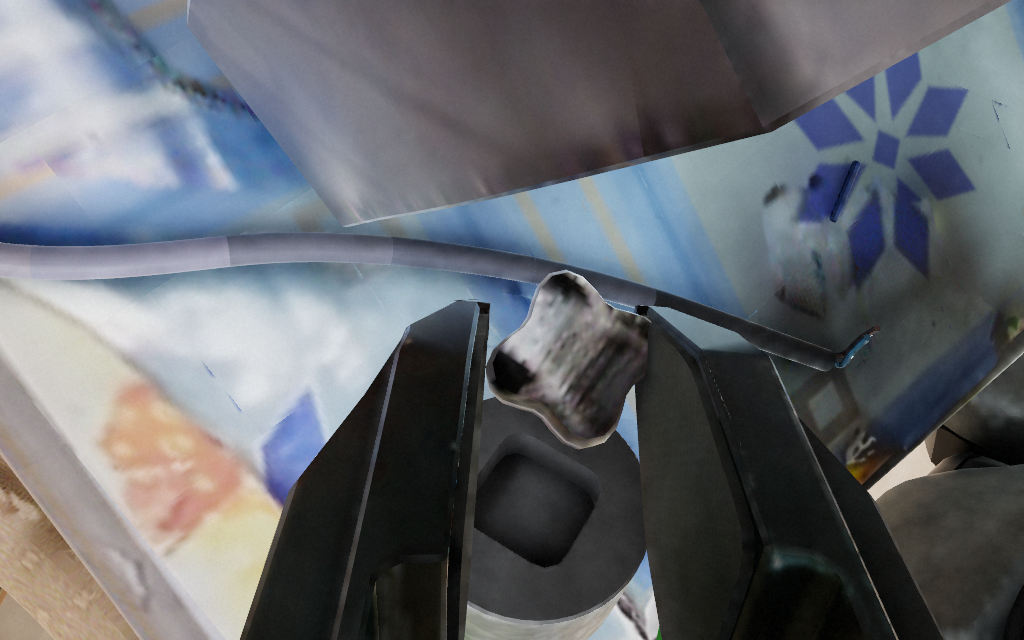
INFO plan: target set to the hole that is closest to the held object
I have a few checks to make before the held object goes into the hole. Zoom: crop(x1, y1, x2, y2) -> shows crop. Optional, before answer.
crop(360, 250, 750, 640)
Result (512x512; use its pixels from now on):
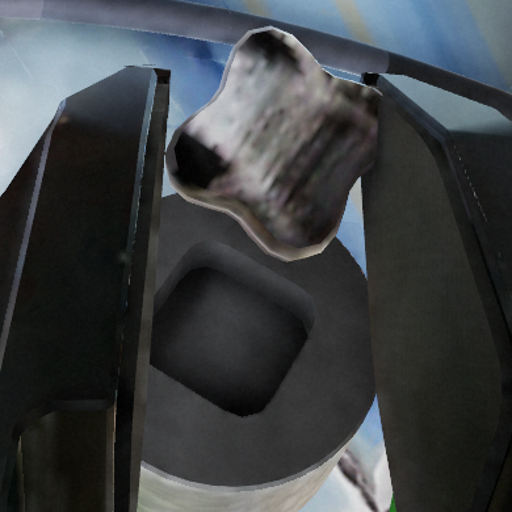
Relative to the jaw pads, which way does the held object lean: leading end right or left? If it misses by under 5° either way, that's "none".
none
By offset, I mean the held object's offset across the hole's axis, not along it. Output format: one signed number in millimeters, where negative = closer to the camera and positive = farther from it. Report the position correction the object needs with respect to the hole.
-7
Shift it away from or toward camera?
Toward
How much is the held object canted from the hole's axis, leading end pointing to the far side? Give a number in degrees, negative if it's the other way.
25
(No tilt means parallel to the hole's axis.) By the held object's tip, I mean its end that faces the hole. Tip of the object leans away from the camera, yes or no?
Yes
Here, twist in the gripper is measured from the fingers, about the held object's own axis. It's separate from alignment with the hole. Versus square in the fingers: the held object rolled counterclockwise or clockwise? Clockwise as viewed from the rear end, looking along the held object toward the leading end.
Clockwise
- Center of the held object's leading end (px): [272, 154]
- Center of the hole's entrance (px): [226, 323]
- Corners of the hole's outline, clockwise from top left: [201, 229], [328, 303], [253, 430], [119, 344]
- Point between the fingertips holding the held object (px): [274, 90]
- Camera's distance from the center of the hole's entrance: 13.1 cm
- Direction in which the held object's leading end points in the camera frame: [-0.03, 0.20, 0.98]
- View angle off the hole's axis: 25°
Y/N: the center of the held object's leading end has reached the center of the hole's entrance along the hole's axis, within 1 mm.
No
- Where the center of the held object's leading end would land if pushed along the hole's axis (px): [241, 273]
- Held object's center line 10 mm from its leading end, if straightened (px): [287, 99]
